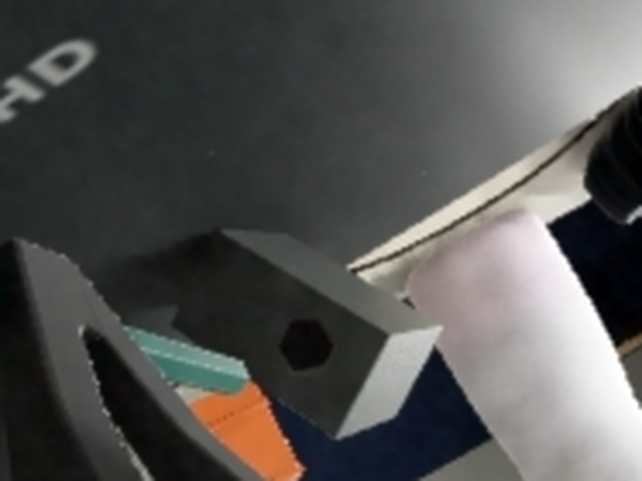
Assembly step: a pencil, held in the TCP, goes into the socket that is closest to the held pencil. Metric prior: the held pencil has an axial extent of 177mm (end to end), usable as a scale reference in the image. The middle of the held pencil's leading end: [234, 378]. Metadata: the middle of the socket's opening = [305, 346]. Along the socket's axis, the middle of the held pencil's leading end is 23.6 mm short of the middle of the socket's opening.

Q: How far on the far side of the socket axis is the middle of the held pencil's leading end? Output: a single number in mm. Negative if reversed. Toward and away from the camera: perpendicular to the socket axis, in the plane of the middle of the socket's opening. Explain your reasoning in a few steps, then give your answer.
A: Leading end at [234, 378], socket at [305, 346]
Gap along the axis ≈ 23.6 mm
Pushed straight in, it lands at [288, 368]
Its miss has a component of 20.5 px away from the camera
Scale that way ≈ 4.11 px/mm
Offset = 20.5 / 4.11 = 5.0 mm
Final answer: 5.0

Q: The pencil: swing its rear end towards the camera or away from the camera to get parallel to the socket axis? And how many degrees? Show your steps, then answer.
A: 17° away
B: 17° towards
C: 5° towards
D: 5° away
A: Leading end at [234, 378]
20 mm back along its center line: [184, 365]
If it were straight, that would be at [177, 388]
The difference has a component of 8.8 px towards the camera
At about 4.65 px/mm, that's 8.8 / 4.65 = 1.9 mm
Its rear end leans asin(1.9 / 20) = 5° that way, so its leading end points away from the camera
Final answer: D
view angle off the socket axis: 26°
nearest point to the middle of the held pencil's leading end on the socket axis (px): [252, 354]
